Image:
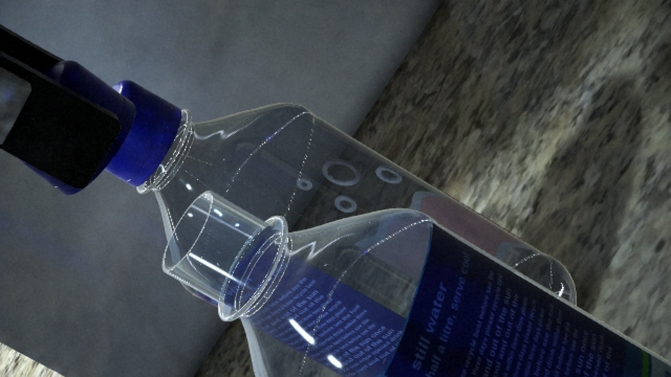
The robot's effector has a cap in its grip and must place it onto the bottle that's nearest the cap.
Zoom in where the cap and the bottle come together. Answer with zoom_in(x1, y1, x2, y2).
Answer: zoom_in(0, 70, 290, 360)
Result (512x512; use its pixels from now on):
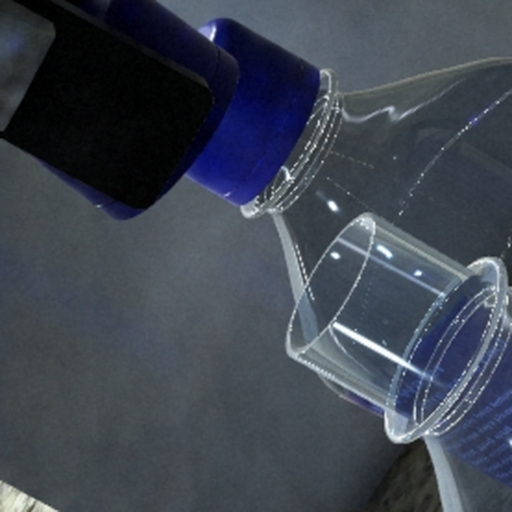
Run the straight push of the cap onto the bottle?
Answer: Not yet. Tilt the cap's rear end 6 degrees toward the bottom of the picture and 4 degrees away from the viewer, pivoting on its leading end. Move the cap 7.4 mm toward the bottom of the picture and 8.0 mm toward the viewer. Then push it straight on.
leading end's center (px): (174, 139)
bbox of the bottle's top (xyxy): [286, 212, 377, 357]
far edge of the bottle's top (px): (311, 272)
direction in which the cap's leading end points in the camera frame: [0.73, 0.57, 0.38]
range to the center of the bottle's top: 57.6 cm
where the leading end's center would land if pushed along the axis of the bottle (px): (342, 235)
